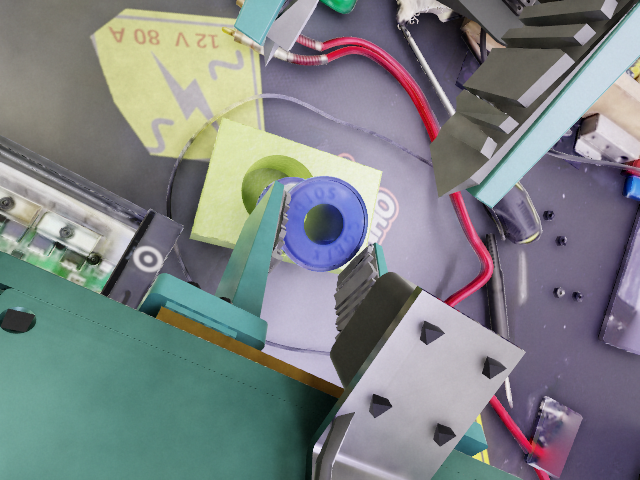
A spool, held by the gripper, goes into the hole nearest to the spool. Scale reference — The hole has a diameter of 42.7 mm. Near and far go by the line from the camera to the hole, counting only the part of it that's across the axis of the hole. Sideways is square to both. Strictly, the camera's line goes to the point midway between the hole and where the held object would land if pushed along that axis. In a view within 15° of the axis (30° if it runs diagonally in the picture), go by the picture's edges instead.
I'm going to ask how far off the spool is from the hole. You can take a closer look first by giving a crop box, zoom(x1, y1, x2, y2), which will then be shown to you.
zoom(180, 100, 380, 300)
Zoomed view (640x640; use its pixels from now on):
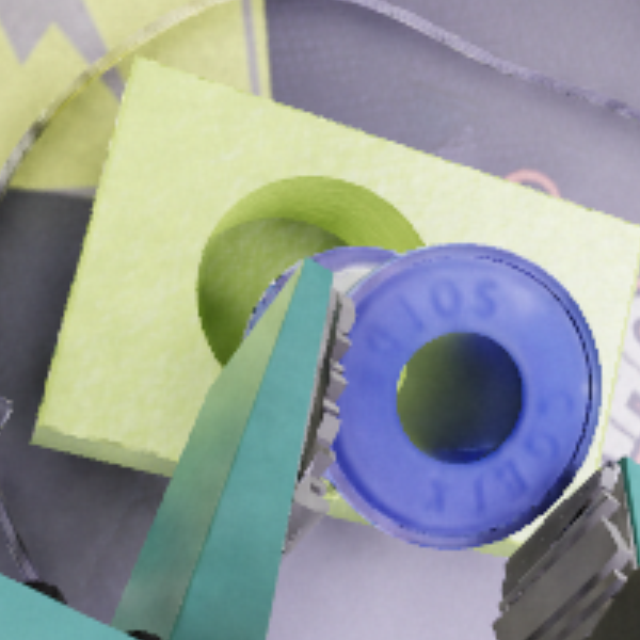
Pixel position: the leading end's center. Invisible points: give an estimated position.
(358, 364)
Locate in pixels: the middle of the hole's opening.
(321, 296)
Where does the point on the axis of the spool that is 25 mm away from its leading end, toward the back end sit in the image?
(400, 380)
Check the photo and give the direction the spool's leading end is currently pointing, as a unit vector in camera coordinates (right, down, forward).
[-0.31, -0.15, 0.94]
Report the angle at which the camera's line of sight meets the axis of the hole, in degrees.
16.9
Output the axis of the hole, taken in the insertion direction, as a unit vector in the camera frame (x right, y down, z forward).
[-0.33, 0.06, 0.94]
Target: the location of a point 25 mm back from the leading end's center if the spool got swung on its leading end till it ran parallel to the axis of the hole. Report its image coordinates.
(402, 344)
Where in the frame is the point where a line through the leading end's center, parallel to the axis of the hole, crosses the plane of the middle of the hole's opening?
(345, 370)
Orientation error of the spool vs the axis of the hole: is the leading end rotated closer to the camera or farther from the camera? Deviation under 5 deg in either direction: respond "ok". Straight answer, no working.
farther
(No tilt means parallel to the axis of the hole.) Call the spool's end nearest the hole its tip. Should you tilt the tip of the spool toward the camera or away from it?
toward
